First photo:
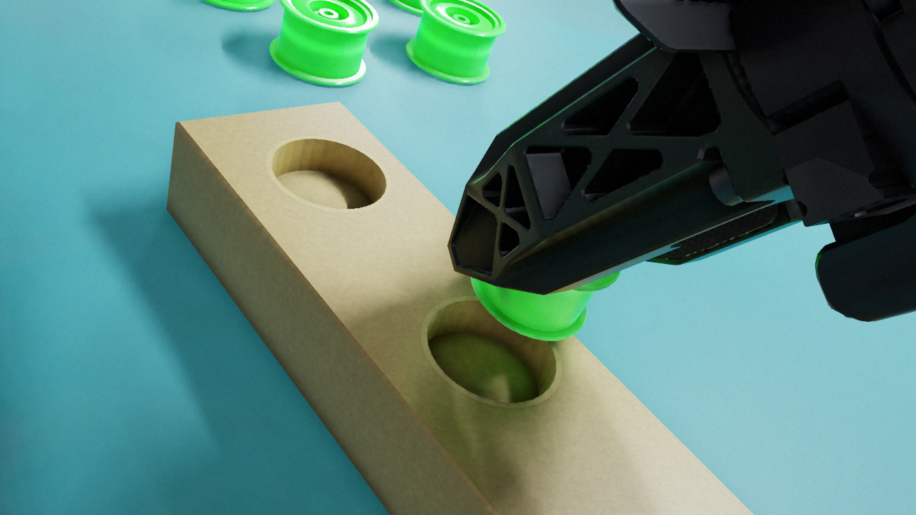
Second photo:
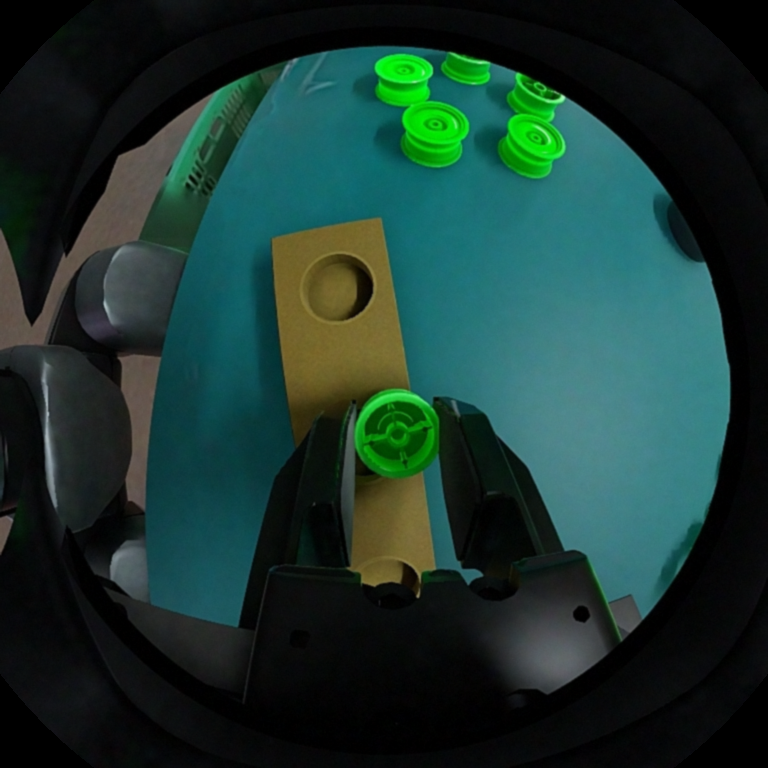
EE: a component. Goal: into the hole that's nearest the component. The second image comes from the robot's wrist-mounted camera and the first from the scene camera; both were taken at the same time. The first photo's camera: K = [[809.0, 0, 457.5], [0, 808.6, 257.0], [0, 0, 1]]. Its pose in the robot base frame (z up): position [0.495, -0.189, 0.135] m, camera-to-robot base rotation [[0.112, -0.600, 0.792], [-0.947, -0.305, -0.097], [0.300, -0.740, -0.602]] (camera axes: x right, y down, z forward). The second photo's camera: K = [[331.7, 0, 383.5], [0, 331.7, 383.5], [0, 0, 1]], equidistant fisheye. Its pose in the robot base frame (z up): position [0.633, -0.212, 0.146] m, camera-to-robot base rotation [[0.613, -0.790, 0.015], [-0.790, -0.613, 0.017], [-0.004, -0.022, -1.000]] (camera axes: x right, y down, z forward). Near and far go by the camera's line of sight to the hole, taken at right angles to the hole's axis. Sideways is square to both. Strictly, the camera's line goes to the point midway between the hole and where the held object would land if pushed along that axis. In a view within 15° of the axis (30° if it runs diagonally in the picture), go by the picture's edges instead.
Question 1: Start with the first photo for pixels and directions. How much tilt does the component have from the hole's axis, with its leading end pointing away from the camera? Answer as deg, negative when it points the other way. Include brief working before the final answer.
Leading end at (528, 292)
10 mm back along its center line: (549, 259)
If it were straight, that would be at (546, 256)
The difference has a component of 1.0 px towards the camera
At about 2.81 px/mm, that's 1.0 / 2.81 = 0.4 mm
Its rear end leans asin(0.4 / 10) = 2° that way, so its leading end points away from the camera
So: 2
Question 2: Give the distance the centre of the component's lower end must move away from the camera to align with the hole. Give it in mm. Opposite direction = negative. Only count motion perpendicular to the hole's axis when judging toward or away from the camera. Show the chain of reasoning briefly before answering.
Leading end at (528, 292), hole at (492, 348)
Gap along the axis ≈ 5.6 mm
Pushed straight in, it lands at (519, 310)
Its miss has a component of 45.4 px away from the camera
Scale that way ≈ 3.14 px/mm
Offset = 45.4 / 3.14 = 14.5 mm
So: -14.5
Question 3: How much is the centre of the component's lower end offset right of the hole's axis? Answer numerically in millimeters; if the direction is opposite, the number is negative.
1.5
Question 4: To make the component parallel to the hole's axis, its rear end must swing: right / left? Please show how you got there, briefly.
Leading end at (528, 292)
10 mm back along its center line: (549, 259)
If it were straight, that would be at (546, 256)
The difference has a component of 3.8 px right
At about 4.99 px/mm, that's 3.8 / 4.99 = 0.8 mm
Its rear end leans asin(0.8 / 10) = 5° that way, so its leading end points left
So: Left
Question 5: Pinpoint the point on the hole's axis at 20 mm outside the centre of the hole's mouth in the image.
(527, 275)
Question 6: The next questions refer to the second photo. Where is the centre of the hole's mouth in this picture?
(361, 446)
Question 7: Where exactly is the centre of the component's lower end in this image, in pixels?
(395, 426)
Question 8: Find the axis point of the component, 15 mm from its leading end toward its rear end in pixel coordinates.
(398, 436)
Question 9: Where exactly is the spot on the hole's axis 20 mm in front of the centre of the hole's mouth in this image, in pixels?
(356, 457)
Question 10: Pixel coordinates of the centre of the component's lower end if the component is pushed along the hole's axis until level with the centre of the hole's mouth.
(395, 425)
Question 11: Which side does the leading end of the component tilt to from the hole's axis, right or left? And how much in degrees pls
Left, 1 deg
